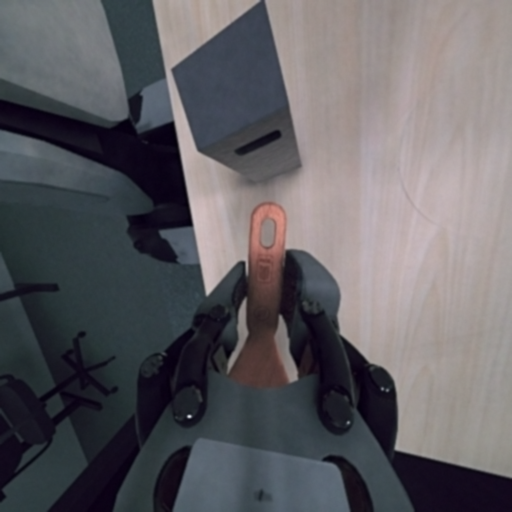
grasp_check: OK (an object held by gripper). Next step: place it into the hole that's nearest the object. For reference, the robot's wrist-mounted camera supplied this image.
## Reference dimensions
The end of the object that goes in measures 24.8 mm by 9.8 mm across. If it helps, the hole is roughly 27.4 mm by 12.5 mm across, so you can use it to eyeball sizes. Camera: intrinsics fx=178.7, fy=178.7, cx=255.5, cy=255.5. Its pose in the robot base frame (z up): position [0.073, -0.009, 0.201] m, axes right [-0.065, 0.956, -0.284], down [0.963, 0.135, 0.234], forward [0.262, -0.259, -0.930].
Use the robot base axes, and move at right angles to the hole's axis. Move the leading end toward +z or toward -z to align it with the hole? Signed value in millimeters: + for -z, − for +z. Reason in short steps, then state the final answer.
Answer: Move to the right ≈ 2.4 mm, along [-0.35, 0.92, -0.18]
Move away from the viewer ≈ -15.0 mm, along [0.07, -0.17, -0.98]
z: 2.4 × -0.18 + -15.0 × -0.98 = 14.3 mm
Answer: -14.3
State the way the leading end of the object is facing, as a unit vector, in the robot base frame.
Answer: [-1.00, -0.03, -0.09]
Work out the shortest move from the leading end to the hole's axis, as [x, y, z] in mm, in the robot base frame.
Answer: [-1.8, 4.7, 14.3]
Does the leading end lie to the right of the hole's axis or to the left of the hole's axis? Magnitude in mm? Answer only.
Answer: Left, 2.4 mm
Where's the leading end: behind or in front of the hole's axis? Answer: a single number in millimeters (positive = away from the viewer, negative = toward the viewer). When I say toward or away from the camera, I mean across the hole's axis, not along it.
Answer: 15.0
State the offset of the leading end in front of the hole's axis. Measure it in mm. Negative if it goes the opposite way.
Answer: -15.0
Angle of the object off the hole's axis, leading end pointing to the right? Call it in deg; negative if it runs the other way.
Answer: 20
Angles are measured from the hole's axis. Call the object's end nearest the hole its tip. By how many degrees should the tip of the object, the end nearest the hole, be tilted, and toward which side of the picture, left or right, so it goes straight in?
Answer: 20° to the left
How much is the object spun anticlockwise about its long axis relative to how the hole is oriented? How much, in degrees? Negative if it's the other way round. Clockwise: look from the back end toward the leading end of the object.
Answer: -14
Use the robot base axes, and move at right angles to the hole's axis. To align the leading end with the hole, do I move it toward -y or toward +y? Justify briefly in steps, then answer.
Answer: Move to the right ≈ 2.4 mm, along [-0.35, 0.92, -0.18]
Move away from the viewer ≈ -15.0 mm, along [0.07, -0.17, -0.98]
y: 2.4 × 0.92 + -15.0 × -0.17 = 4.8 mm
Answer: +y
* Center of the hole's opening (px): [257, 144]
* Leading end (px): [269, 202]
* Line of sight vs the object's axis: 83°
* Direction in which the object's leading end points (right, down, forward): [0.06, -0.98, -0.17]
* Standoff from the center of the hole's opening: 31.1 mm
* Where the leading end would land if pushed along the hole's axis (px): [256, 155]
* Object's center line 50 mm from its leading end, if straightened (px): [288, 271]
